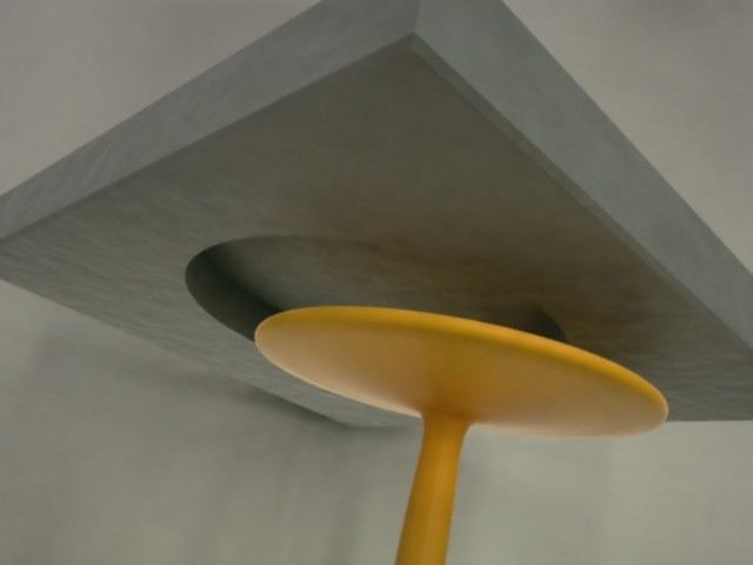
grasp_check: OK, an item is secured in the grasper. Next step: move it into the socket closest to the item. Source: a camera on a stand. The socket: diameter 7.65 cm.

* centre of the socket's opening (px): [372, 327]
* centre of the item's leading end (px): [453, 376]
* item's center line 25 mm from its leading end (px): [429, 512]
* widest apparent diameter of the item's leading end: 418 px
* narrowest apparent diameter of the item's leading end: 99 px
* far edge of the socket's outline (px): [371, 379]
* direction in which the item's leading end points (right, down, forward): [0.21, -0.92, 0.33]
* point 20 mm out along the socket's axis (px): [352, 424]
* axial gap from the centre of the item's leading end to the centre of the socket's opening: 8.5 mm
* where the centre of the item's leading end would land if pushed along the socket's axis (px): [460, 334]
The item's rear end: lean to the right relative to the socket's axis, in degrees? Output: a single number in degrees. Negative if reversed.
-1
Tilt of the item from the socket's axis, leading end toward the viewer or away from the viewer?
toward
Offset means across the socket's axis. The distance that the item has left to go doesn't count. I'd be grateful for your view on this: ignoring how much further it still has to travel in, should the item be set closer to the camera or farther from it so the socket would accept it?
farther
